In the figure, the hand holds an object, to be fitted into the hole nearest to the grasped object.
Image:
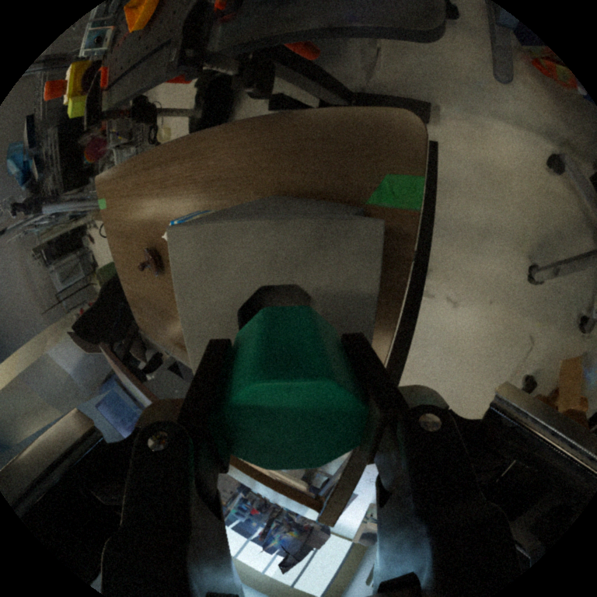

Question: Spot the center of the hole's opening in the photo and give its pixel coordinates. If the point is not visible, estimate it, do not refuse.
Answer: (279, 323)
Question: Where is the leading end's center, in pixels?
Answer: (287, 350)
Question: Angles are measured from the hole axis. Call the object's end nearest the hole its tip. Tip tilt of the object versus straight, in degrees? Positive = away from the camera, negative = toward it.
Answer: +2°
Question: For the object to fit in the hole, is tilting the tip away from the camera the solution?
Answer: No
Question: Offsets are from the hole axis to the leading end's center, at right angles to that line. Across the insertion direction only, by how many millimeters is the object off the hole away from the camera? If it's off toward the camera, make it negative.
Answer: -3.1 mm
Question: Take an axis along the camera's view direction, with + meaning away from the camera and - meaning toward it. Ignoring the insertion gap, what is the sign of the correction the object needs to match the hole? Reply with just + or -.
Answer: +
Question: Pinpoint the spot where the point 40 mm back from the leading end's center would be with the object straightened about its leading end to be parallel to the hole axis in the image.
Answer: (308, 436)
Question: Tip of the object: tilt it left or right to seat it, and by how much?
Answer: Left by 5°
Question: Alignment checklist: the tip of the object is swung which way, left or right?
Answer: right
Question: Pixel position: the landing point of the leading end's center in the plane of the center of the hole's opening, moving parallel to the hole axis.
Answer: (279, 318)
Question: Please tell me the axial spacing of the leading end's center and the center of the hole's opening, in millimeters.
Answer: 28.7 mm
